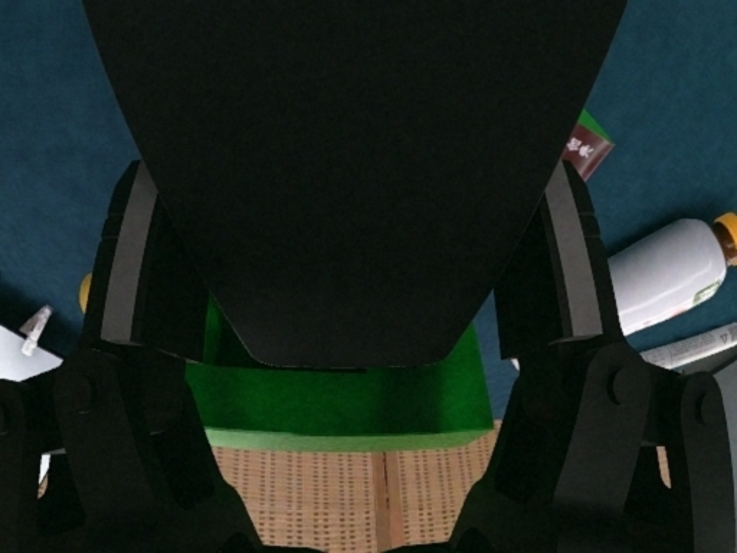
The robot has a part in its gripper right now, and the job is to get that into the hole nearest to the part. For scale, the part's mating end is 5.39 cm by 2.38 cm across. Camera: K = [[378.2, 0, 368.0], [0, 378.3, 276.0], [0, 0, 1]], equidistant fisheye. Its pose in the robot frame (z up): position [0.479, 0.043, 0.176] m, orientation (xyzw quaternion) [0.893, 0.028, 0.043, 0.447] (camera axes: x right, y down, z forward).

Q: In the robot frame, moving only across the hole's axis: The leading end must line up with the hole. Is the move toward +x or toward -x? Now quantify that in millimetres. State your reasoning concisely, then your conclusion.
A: Move to the right ≈ -17.4 mm, along [0.99, -0.09, 0.11]
Move away from the viewer ≈ 0.8 mm, along [0.11, -0.01, -0.99]
x: -17.4 × 0.99 + 0.8 × 0.11 = -17.1 mm
=> -x, 17.1 mm
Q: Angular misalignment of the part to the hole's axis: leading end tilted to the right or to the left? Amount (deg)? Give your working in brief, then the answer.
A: Leading end at (350, 331)
50 mm back along its center line: (349, 210)
If it were straight, that would be at (387, 200)
The difference has a component of 36.7 px to the left
At about 5.52 px/mm, that's 36.7 / 5.52 = 6.6 mm
Its rear end leans asin(6.6 / 50) = 8° that way, so its leading end points to the right
=> right, 8 deg
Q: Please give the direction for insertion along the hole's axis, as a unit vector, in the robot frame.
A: [-0.09, -1.00, 0.00]
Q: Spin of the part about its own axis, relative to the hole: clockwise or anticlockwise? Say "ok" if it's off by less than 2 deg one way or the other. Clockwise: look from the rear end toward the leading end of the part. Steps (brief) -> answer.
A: Across its leading end, its midline runs from (274, 330) to (425, 330)
Matched to the hole, that would run from (274, 332) to (425, 328)
So it's rolled about 1° clockwise
=> ok
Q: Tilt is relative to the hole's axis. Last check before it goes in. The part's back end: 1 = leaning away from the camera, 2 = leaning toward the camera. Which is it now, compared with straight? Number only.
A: 2
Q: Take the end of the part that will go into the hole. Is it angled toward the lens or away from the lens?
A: Away from the lens
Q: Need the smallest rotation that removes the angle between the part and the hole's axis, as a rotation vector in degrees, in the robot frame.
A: [-4, 0, -8]
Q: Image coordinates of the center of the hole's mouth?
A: (290, 333)
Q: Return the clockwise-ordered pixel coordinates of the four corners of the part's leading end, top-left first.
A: (278, 295), (421, 295), (429, 368), (271, 368)
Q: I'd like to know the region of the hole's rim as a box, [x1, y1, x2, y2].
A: [197, 294, 380, 373]
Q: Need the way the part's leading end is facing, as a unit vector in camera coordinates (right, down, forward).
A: [-0.04, 0.55, 0.84]
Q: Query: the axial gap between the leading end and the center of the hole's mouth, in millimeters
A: 8.3 mm
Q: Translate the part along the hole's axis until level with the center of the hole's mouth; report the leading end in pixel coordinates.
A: (346, 343)
